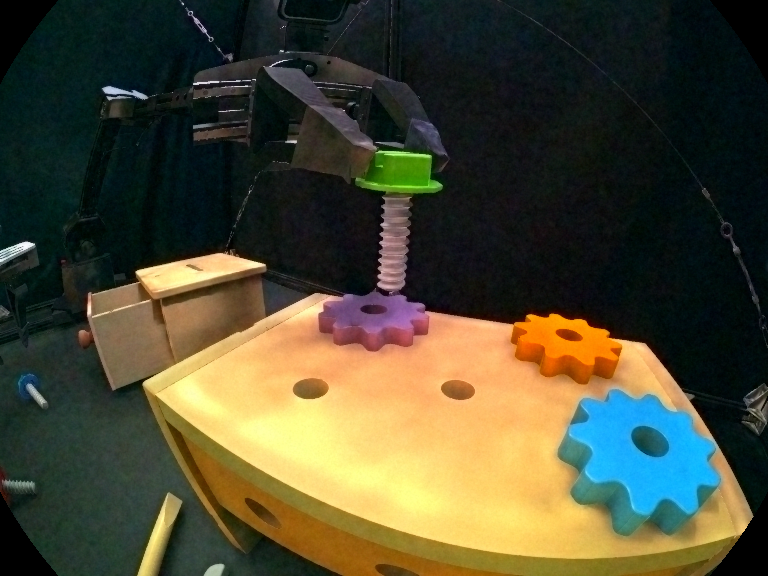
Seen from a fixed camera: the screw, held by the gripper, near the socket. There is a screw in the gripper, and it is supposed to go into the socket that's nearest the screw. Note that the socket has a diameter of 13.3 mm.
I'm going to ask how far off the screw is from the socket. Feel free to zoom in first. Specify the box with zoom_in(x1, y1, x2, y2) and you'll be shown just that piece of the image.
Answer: zoom_in(300, 170, 500, 370)
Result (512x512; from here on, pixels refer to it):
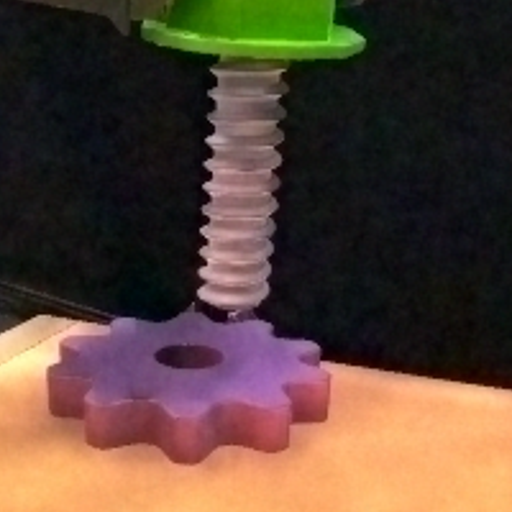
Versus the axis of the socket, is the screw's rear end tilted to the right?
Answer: yes
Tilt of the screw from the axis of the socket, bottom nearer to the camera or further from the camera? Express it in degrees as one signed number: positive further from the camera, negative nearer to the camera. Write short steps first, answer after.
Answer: If it were straight, the screw would be seen about 73° from end-on
It's seen about 61° from end-on
Its rear end leans 73 - 61 = 12° nearer to the camera, so its bottom points further from the camera
Answer: 12
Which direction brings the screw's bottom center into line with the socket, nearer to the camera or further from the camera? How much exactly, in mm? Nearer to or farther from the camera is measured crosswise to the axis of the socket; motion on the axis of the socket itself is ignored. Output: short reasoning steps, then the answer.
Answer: Bottom at [228, 300], socket at [189, 355]
Gap along the axis ≈ 12.8 mm
Pushed straight in, it lands at [226, 366]
Its miss has a component of 10.3 px nearer to the camera
Scale that way ≈ 1.96 px/mm
Offset = 10.3 / 1.96 = 5.3 mm
Answer: 5.3 mm further
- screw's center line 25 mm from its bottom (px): [237, 166]
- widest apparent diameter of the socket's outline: 69 px
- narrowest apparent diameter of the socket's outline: 25 px
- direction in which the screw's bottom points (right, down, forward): [-0.06, 0.87, 0.48]
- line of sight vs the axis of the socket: 69°
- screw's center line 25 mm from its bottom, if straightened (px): [232, 160]
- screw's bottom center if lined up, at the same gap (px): [190, 291]
